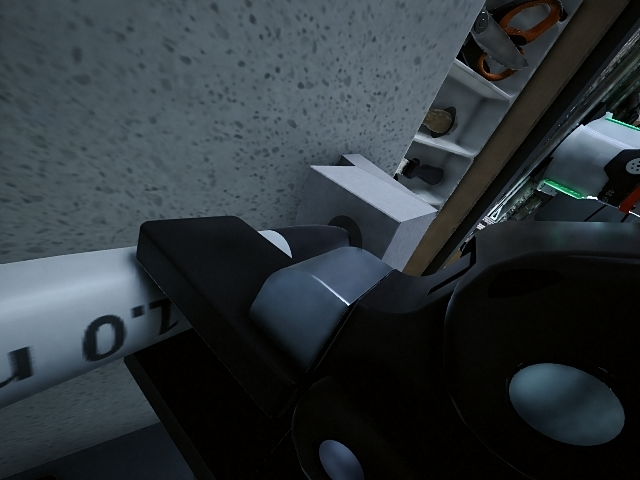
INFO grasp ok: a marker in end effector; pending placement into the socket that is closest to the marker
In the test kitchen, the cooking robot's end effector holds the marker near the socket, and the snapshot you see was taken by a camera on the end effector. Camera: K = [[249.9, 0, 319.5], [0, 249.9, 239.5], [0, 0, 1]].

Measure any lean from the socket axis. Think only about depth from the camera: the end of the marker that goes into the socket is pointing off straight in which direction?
Away from the camera
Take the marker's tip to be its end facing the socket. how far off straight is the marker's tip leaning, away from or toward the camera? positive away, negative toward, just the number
+14°
